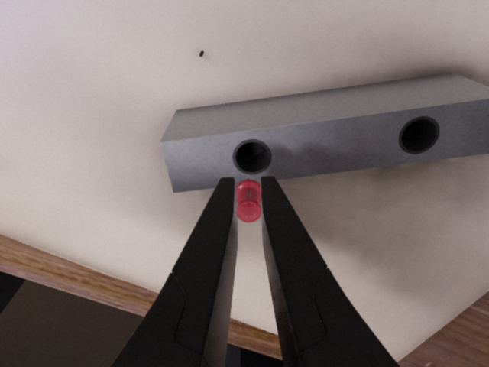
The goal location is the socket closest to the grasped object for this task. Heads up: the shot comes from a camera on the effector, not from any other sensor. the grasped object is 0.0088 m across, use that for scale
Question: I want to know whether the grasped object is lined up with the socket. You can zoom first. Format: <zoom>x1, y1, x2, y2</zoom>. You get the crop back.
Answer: <zoom>200, 120, 320, 240</zoom>
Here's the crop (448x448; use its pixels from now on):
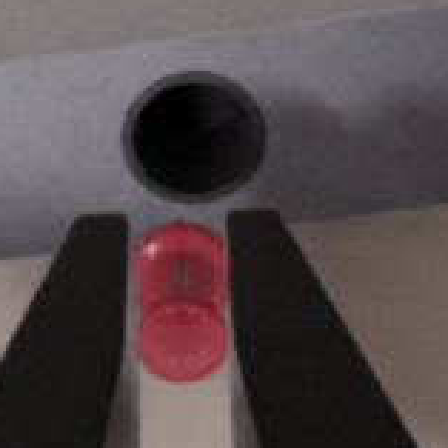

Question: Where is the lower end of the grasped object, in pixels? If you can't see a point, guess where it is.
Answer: (179, 215)

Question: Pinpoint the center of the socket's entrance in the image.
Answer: (193, 139)

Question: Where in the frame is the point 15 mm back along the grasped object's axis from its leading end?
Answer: (180, 288)

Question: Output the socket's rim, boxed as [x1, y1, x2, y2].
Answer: [133, 82, 254, 193]

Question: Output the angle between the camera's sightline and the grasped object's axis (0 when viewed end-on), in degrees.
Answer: 23

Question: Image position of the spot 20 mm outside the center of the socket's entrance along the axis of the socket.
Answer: (200, 236)

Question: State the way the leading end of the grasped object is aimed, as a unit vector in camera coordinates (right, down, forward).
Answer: [0.00, -0.40, 0.92]

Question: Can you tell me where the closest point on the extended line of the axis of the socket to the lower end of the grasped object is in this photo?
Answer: (198, 207)

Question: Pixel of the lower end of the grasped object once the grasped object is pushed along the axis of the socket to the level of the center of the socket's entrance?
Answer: (176, 146)

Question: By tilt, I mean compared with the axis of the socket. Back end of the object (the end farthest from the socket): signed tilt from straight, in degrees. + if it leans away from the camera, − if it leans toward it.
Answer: -5°

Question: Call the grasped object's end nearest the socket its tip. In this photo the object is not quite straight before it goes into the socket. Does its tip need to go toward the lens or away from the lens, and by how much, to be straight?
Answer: Toward the lens, 5°
